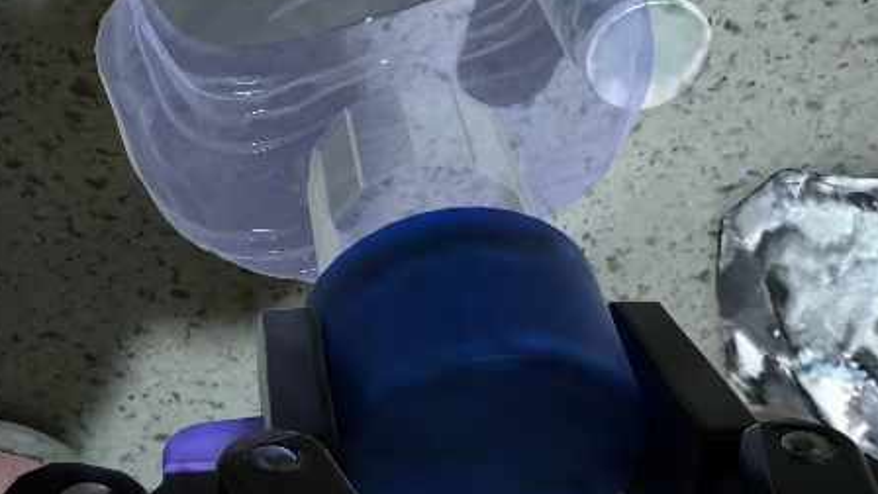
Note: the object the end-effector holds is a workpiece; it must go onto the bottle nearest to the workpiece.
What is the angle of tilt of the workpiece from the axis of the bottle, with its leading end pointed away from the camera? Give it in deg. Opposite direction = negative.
-6
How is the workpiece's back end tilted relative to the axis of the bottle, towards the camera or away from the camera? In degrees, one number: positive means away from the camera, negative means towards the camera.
6
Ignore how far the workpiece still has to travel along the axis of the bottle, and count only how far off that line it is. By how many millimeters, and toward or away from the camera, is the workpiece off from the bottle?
9.6 mm toward the camera.
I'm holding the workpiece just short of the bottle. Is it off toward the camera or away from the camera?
It's off toward the camera.
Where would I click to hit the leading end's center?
[445, 315]
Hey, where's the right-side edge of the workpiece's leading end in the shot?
[595, 278]
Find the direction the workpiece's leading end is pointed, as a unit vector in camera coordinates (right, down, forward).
[-0.08, -0.73, 0.68]
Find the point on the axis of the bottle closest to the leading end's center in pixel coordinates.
[457, 364]
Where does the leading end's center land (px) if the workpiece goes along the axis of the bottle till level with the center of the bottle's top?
[417, 205]
